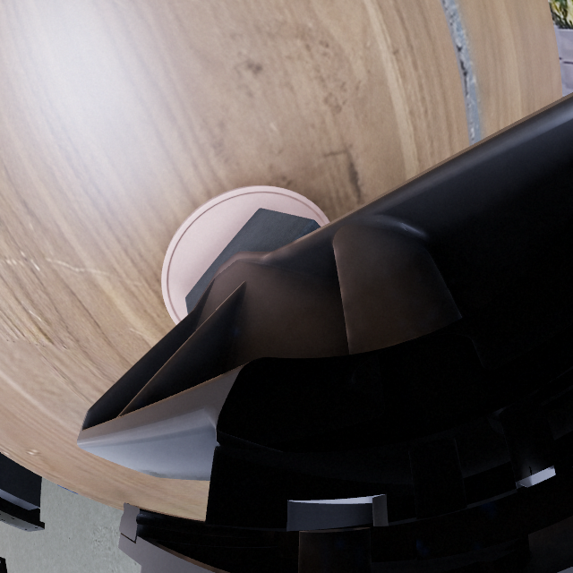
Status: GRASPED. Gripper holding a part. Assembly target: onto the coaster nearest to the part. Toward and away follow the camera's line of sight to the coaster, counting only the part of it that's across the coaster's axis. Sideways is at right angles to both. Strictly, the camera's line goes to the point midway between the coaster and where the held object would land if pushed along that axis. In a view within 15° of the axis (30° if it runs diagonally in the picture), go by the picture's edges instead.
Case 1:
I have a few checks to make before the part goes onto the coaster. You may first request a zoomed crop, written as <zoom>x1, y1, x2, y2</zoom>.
<zoom>60, 140, 350, 430</zoom>
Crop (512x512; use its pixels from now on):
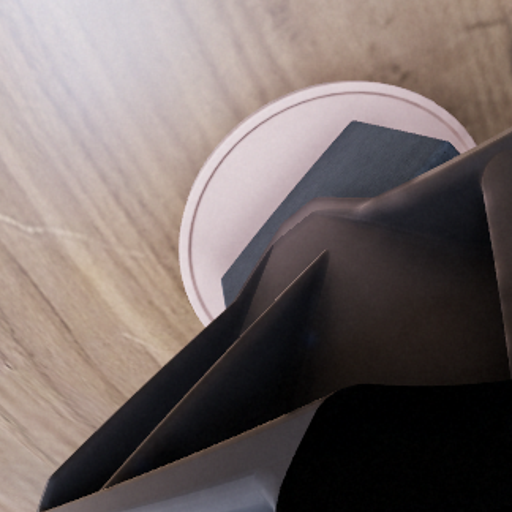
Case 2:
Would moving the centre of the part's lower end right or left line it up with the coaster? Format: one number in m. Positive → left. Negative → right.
0.0004
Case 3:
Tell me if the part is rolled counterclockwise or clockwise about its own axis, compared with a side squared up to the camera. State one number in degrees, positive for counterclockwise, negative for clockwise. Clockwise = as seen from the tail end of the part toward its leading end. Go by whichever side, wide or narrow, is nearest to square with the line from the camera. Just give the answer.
7
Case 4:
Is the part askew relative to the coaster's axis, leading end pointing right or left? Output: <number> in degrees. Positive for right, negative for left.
-5
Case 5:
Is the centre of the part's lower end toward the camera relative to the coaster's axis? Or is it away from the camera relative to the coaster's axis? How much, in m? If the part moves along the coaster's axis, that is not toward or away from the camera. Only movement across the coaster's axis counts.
toward, 0.0008 m
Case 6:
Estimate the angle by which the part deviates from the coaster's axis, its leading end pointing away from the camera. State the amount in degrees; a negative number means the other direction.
9
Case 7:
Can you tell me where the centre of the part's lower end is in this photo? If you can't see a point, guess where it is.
[355, 256]
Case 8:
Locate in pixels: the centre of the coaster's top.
[347, 247]
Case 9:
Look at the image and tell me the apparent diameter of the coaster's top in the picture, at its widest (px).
307 px
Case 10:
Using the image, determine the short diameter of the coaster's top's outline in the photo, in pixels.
261 px
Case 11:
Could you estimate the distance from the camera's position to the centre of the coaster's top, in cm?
14.3 cm
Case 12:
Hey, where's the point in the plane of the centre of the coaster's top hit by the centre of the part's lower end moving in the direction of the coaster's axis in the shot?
[347, 244]
